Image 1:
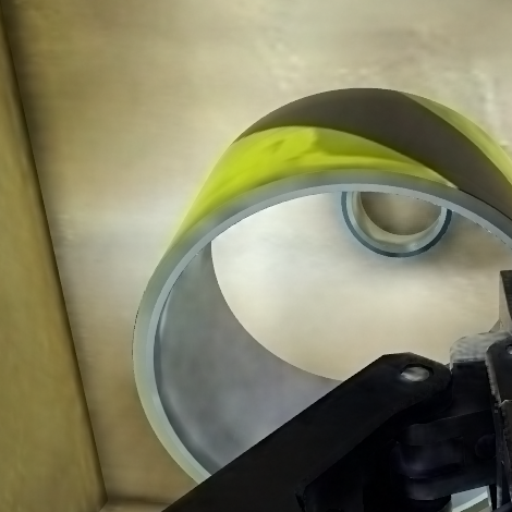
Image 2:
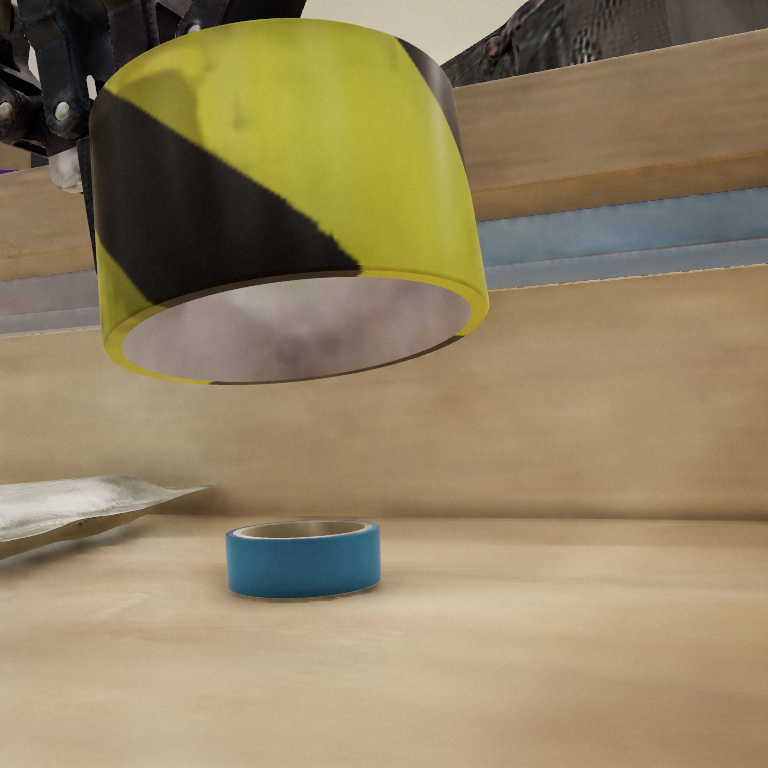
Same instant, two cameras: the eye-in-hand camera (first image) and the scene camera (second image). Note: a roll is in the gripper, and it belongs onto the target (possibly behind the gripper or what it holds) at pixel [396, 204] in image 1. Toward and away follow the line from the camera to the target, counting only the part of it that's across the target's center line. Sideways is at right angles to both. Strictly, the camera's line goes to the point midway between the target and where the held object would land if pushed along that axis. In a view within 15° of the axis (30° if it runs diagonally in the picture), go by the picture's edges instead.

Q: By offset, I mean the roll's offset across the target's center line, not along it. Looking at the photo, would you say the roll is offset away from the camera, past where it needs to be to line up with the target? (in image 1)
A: Yes

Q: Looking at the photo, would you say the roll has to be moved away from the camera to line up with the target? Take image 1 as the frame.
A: No

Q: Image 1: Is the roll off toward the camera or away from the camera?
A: away from the camera

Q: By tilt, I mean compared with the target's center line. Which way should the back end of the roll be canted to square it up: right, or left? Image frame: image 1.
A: It should be canted left.

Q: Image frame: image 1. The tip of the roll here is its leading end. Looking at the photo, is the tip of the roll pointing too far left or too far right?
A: It's pointing too far left.

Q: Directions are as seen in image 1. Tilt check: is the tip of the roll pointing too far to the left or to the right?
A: left

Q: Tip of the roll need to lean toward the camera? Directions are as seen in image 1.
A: No

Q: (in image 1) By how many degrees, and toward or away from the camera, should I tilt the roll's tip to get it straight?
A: 2 degrees, away from the camera.
